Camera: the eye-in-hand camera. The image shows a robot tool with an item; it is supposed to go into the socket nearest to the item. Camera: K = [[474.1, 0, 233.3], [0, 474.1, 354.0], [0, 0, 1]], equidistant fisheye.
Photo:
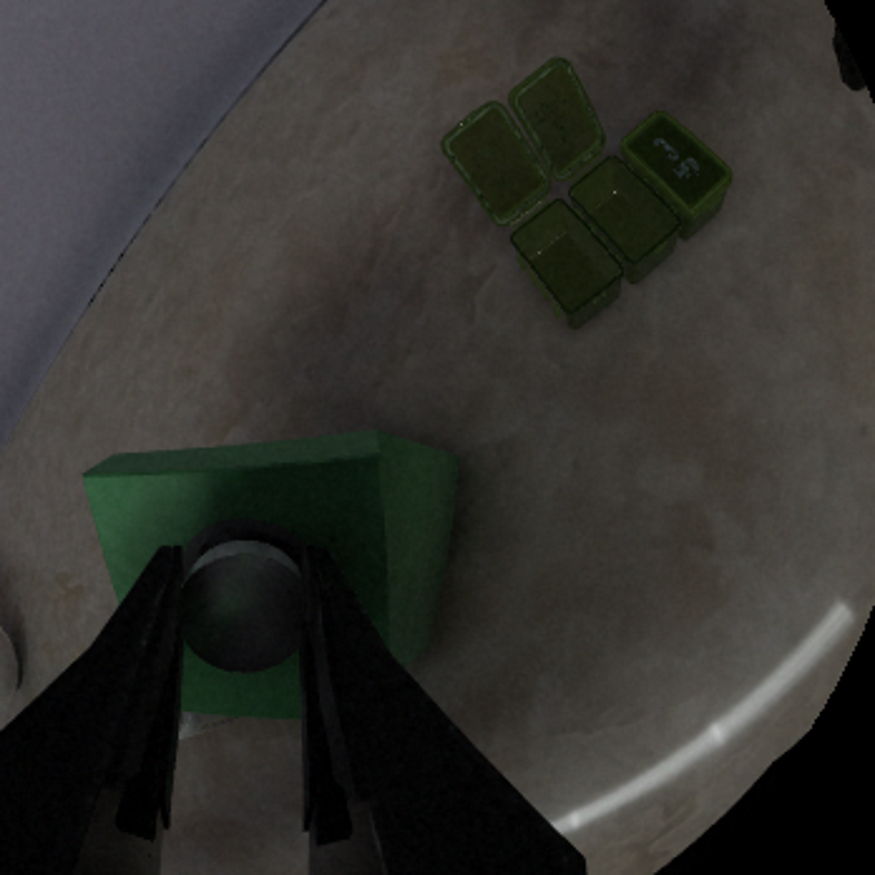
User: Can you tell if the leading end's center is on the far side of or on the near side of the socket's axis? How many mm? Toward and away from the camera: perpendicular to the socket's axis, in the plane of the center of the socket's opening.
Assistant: Near side, 0.5 mm

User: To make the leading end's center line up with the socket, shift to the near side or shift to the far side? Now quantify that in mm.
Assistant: Far side, 0.5 mm

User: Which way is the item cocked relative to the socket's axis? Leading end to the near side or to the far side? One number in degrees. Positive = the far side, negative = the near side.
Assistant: +21

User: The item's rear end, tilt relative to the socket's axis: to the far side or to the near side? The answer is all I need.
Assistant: Near side

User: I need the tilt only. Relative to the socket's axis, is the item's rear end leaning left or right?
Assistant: Right

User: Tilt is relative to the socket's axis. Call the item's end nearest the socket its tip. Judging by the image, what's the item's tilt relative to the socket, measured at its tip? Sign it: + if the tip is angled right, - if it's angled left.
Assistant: -6°

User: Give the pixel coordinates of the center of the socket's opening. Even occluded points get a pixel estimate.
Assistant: (250, 582)

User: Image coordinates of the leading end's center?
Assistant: (244, 597)

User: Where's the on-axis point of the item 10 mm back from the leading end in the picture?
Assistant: (244, 612)

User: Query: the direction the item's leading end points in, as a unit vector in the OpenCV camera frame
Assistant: [0.03, 0.19, 0.98]

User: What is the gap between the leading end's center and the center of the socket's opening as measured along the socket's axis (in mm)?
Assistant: 7.2 mm

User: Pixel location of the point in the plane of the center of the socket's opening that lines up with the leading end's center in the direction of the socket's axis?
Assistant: (251, 581)
